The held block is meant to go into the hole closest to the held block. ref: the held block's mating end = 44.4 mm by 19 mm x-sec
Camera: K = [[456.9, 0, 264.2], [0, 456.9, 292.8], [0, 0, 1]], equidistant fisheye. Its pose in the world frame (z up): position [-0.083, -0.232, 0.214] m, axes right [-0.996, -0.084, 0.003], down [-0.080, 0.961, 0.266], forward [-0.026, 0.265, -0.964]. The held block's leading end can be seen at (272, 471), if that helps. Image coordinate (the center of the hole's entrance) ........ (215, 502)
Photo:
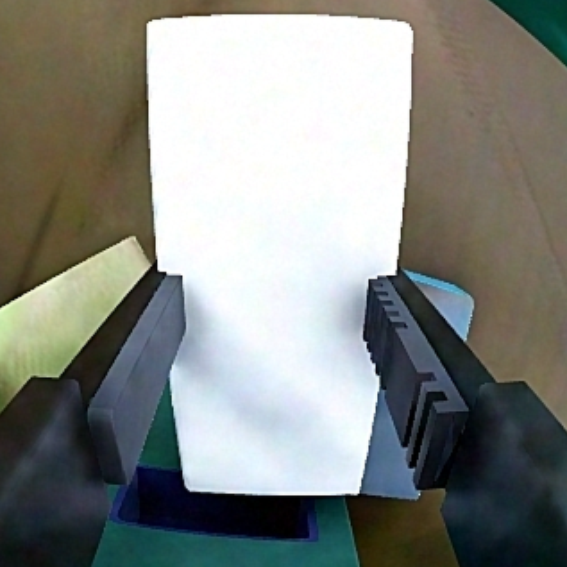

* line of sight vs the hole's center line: 48°

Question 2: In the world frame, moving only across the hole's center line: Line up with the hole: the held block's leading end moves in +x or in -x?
+x
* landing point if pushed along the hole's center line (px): (269, 494)

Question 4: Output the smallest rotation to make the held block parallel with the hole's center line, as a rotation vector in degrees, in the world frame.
[7, 0, -5]
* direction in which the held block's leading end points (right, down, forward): [0.00, 0.92, 0.38]

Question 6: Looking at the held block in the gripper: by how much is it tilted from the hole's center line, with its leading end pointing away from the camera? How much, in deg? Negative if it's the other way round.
7

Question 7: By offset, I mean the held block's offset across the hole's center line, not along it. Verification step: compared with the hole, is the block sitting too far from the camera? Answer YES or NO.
YES

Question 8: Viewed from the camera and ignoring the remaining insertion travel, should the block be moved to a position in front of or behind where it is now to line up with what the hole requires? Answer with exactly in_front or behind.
in_front

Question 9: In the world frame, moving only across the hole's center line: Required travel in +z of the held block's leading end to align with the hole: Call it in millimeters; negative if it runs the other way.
5.0
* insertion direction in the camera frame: [-0.08, 0.96, 0.26]

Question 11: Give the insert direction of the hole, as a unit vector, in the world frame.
[0.00, 1.00, 0.00]

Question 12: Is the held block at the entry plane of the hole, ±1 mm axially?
no

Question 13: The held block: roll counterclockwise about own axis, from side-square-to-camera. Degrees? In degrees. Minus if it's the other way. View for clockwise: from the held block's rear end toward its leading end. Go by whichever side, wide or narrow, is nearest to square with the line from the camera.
0

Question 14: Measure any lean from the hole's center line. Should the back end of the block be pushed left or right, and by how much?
Right, 5°

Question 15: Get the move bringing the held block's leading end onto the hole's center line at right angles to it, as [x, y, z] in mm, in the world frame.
[14.5, 0.0, 5.0]

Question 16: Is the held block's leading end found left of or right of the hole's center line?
right

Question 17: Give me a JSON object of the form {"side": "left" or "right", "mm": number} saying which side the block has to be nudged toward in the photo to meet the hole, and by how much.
{"side": "left", "mm": 14.5}
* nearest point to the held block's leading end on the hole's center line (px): (216, 479)
